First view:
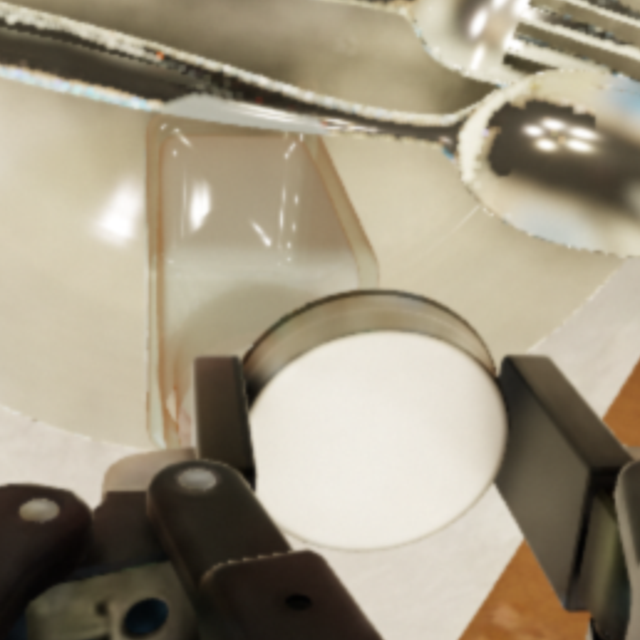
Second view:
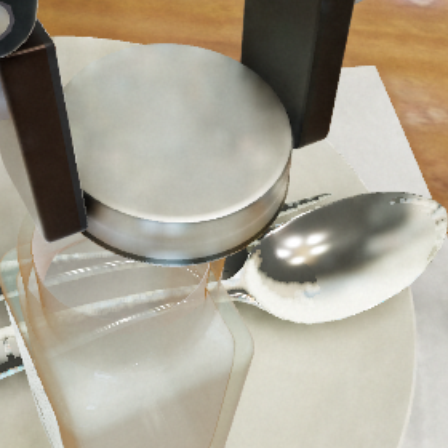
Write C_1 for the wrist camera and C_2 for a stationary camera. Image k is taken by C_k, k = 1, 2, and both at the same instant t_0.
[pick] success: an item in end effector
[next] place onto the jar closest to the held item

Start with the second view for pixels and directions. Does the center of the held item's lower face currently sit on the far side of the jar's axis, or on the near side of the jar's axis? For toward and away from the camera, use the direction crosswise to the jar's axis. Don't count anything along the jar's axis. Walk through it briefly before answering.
The second view: leading end at [171, 167], jar at [123, 241]
The first view: leading end at [360, 408], jar at [272, 425]
Let g be the gap along the axis, d the offset away from the second view's camera, and s the offset to the right in the second view
s ≈ 8.4 mm
In the second view it looks 13.4 mm out along the axis: 0.56 g + 0.83 d - 0.05 s = 13.4
In the first view it looks -0.1 mm out along the axis: 0.56 g - 0.65 d + 0.52 s = -0.1
Solving: g = 6.4 mm, d = 12.4 mm
So: far side

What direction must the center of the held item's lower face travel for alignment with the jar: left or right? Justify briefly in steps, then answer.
Leading end at [171, 167], jar at [123, 241]
Gap along the axis ≈ 6.3 mm
Pushed straight on, it lands at [170, 188]
Its miss has a component of 45.5 px right
Scale that way ≈ 5.42 px/mm
Offset = 45.5 / 5.42 = 8.4 mm
So: left

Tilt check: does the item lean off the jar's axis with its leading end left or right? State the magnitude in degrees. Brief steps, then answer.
Leading end at [171, 167]
10 mm back along its center line: [173, 130]
If it were straight, that would be at [173, 130]
The difference has a component of 0.1 px left
At about 5.81 px/mm, that's 0.1 / 5.81 = 0.0 mm
Its tail end leans asin(0.0 / 10) = 0° that way
So: 0°
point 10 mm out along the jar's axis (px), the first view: [279, 459]
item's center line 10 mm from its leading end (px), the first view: [371, 443]
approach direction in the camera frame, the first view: [-0.02, -0.51, 0.86]
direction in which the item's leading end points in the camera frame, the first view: [-0.01, -0.51, 0.86]
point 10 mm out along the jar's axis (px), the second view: [122, 208]
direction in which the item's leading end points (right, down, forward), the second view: [-0.12, 0.54, 0.83]
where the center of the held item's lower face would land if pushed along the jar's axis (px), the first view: [353, 388]

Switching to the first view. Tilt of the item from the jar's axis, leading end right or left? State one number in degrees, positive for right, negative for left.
0

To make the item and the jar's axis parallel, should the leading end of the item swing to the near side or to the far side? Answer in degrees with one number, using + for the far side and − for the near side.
0

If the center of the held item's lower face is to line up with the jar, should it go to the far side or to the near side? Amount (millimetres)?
far side, 3.4 mm

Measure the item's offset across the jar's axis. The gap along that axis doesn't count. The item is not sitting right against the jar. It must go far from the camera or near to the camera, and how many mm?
Far from the camera, by 3.4 mm.
